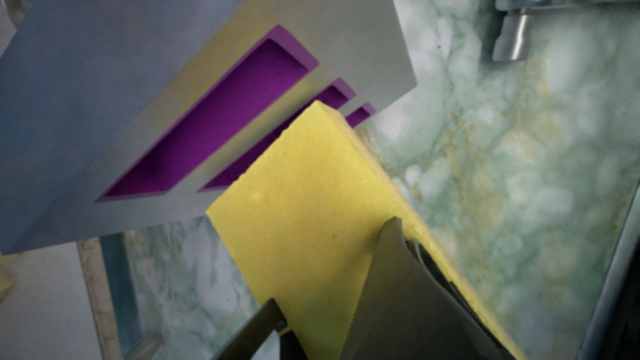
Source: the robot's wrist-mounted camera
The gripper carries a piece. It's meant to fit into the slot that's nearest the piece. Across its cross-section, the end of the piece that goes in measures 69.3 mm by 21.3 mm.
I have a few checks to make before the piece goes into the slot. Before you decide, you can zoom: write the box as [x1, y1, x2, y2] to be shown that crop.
[70, 0, 400, 330]
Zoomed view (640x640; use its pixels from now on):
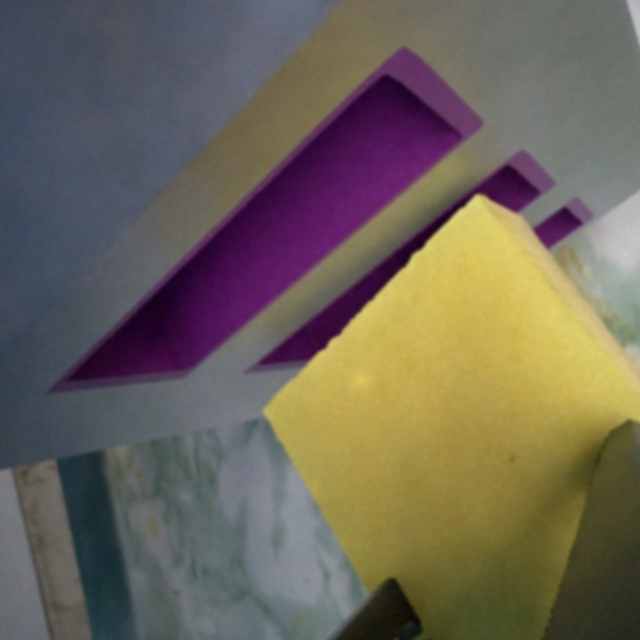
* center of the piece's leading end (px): [385, 312]
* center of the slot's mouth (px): [397, 279]
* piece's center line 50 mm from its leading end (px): [518, 512]
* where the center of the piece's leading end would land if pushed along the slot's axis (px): [373, 290]

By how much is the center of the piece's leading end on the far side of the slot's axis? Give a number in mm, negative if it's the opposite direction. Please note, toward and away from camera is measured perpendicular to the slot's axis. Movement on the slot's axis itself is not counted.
-1

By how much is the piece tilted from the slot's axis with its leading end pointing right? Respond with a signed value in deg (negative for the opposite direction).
-5

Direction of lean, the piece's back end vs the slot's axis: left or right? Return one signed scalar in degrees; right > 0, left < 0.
5

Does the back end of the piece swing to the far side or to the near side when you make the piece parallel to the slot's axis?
far side

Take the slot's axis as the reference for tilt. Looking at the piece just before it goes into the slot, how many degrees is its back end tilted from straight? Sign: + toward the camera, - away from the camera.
+3°

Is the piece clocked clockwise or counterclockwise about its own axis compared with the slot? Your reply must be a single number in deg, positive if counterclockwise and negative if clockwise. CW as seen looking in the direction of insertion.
3
